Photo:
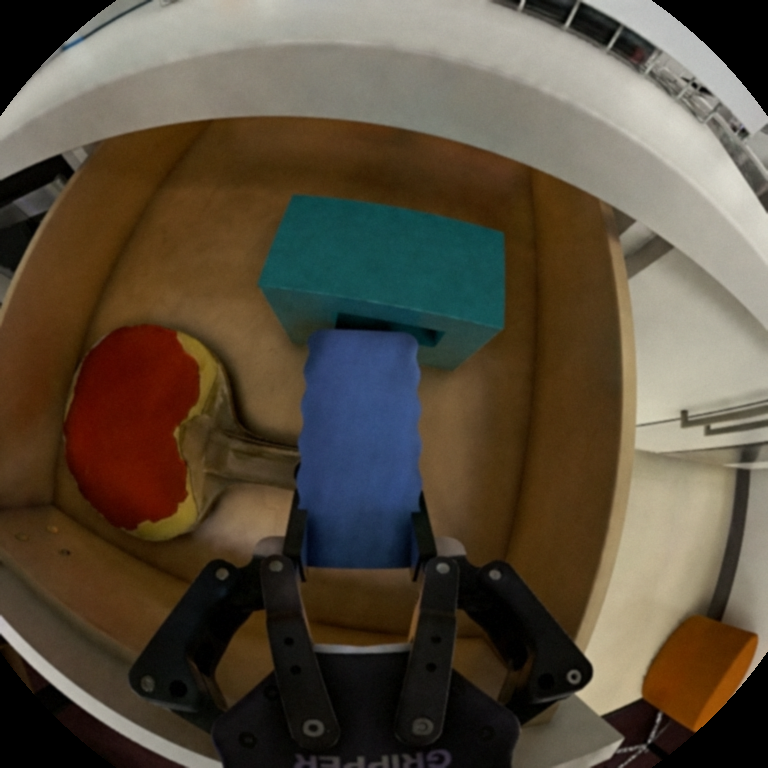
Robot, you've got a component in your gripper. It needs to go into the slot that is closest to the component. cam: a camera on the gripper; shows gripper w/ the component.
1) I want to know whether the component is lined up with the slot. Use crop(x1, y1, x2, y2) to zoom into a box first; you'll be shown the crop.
crop(140, 230, 590, 680)
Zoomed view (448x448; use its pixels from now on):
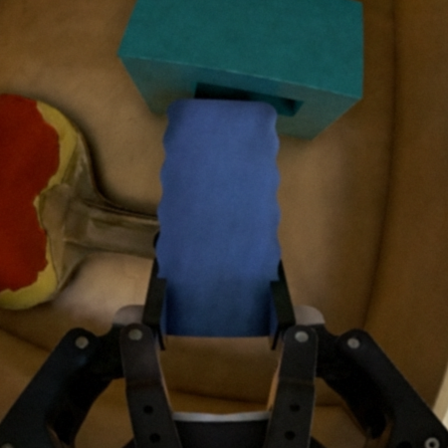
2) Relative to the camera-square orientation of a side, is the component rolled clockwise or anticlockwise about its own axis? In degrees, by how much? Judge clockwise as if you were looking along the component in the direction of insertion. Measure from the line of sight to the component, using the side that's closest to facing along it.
clockwise, 1 deg
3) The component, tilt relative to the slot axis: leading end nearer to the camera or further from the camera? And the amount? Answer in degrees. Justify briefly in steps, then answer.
If it were straight, the component would be seen about 71° from end-on
It's seen about 64° from end-on
Its tail end leans 71 - 64 = 7° nearer to the camera, so its leading end points further from the camera
Final answer: further, 7 deg
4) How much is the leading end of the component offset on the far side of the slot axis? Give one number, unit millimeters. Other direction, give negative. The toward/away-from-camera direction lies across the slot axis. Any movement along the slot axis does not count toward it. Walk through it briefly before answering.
Leading end at [221, 108], slot at [245, 99]
Gap along the axis ≈ 6.4 mm
Pushed straight in, it lands at [223, 97]
Its miss has a component of 1.2 px further from the camera
Scale that way ≈ 0.72 px/mm
Offset = 1.2 / 0.72 = 1.7 mm
Final answer: 1.7
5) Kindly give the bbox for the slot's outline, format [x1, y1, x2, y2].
[190, 80, 304, 117]
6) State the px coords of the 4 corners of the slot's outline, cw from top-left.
[190, 80], [304, 101], [293, 117], [193, 99]
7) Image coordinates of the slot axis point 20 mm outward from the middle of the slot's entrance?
[239, 137]
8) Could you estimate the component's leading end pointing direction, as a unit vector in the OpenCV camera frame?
[0.01, -0.95, 0.31]
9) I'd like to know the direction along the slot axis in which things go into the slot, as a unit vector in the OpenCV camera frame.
[0.16, -0.96, 0.21]
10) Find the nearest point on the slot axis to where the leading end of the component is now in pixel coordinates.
[243, 111]
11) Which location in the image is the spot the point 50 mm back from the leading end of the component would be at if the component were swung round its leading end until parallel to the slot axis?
[202, 207]
